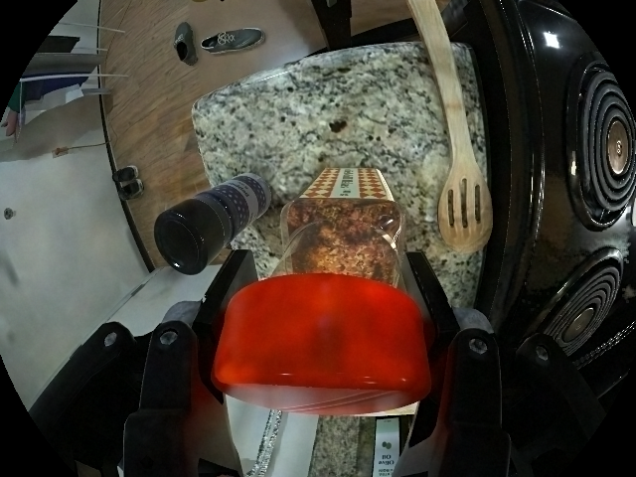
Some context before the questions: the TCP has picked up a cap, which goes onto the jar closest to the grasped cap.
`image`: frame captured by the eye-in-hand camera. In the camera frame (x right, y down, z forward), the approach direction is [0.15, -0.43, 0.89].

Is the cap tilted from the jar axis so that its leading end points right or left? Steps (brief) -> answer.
Leading end at (323, 333)
20 mm back along its center line: (319, 398)
If it were straight, that would be at (312, 392)
The difference has a component of 8.7 px right
At about 4.05 px/mm, that's 8.7 / 4.05 = 2.1 mm
Its tail end leans asin(2.1 / 20) = 6° that way, so its leading end points left
Answer: left
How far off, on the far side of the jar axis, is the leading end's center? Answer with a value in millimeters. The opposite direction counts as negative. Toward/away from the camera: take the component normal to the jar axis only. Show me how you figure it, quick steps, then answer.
Leading end at (323, 333), jar at (335, 308)
Gap along the axis ≈ 14.9 mm
Pushed straight on, it lands at (329, 300)
Its miss has a component of 7.0 px toward the camera
Scale that way ≈ 2.1 px/mm
Offset = 7.0 / 2.1 = 3.3 mm
Answer: -3.3
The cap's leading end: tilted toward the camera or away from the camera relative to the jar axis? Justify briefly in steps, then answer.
If it were straight, the cap would be seen about 50° from end-on
It's seen about 64° from end-on
Its tail end leans 64 - 50 = 14° away from the camera, so its leading end points toward the camera
Answer: toward
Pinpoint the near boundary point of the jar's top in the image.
(345, 244)
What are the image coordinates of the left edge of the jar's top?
(266, 297)
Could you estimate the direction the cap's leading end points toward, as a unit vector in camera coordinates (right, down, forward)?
[0.06, -0.66, 0.75]
